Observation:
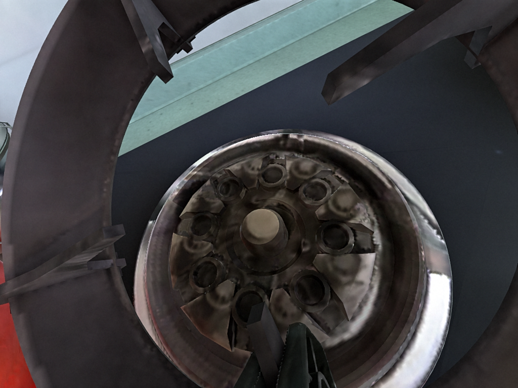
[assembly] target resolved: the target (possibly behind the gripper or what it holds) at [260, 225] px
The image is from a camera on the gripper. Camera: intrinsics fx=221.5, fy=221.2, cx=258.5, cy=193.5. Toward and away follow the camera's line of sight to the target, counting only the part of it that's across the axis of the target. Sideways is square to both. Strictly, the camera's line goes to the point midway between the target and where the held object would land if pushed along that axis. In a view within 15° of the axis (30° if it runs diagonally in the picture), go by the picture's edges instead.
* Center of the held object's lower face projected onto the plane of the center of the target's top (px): (267, 220)
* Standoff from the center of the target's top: 40.5 mm
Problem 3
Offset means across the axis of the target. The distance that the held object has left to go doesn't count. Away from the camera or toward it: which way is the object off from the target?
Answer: away
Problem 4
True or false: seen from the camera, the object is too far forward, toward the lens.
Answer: False
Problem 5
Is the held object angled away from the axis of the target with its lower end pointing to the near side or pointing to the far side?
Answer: Far side
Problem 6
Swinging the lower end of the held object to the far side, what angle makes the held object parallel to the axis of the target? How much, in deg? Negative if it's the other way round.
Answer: -18
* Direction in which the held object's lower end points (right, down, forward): [0.38, 0.10, 0.92]
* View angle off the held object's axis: 25°
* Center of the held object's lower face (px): (254, 189)
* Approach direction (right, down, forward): [0.21, 0.52, 0.83]
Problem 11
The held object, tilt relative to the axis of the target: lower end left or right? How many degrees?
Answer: Right, 20°
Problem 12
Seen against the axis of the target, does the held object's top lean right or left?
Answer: Left
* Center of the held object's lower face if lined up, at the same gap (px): (244, 195)
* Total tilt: 27°
